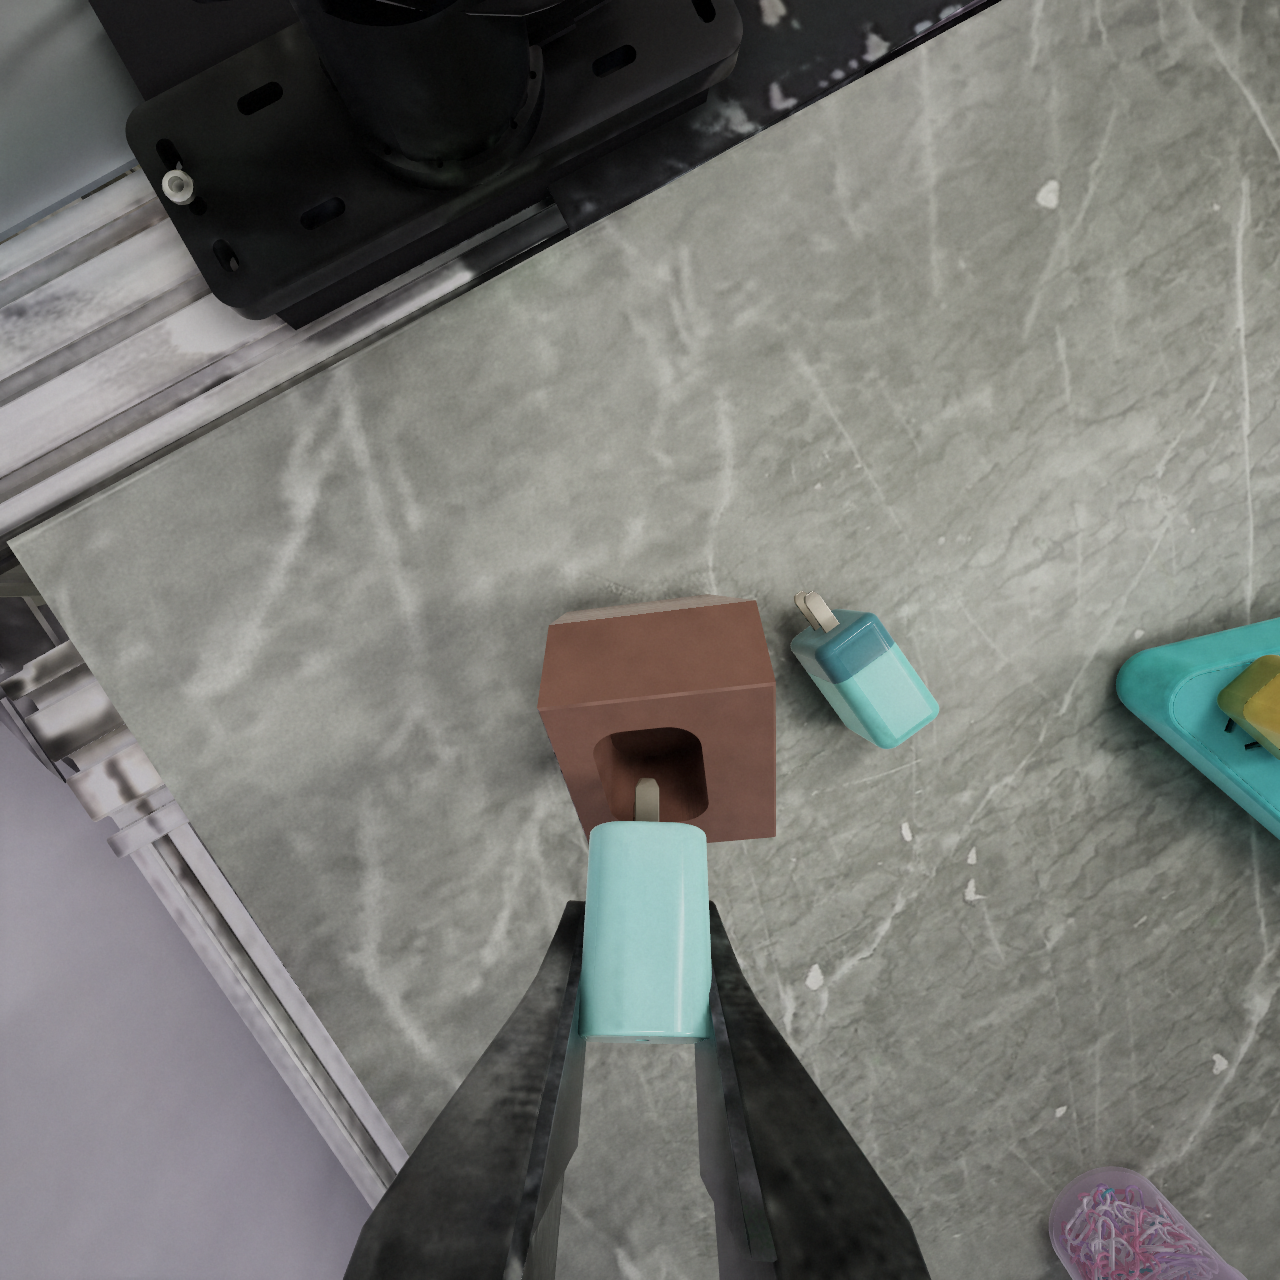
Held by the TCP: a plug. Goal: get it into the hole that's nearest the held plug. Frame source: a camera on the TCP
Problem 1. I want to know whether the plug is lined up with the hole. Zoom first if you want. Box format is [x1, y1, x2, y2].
[390, 650, 890, 1150]
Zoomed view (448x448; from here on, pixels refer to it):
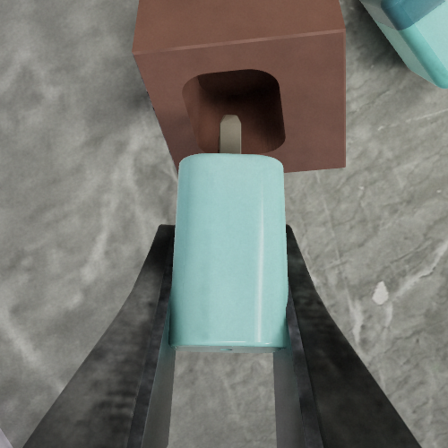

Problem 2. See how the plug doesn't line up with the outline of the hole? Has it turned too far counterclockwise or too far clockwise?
clockwise

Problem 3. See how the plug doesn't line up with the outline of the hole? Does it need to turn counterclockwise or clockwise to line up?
counterclockwise

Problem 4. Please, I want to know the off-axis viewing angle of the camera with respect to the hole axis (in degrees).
54°

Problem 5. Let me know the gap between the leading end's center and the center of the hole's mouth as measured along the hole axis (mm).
4 mm

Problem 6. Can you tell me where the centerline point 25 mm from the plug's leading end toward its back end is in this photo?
[228, 209]

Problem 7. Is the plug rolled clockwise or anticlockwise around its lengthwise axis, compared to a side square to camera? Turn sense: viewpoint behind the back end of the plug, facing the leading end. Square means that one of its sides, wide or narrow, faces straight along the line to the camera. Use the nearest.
clockwise

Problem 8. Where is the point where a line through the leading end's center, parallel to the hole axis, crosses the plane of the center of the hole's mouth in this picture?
[229, 111]

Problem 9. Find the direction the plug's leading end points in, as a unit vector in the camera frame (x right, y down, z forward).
[0.02, -0.83, 0.56]

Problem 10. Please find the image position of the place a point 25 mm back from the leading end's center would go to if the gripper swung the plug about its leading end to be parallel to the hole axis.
[231, 201]

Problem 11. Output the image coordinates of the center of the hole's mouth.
[236, 116]

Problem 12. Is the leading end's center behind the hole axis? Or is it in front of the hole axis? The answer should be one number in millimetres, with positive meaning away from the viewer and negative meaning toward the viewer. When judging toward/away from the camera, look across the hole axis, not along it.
-3

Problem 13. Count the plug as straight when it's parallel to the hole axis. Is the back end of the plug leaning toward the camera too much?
No

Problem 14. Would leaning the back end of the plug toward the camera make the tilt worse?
No

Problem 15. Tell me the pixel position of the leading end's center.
[229, 123]
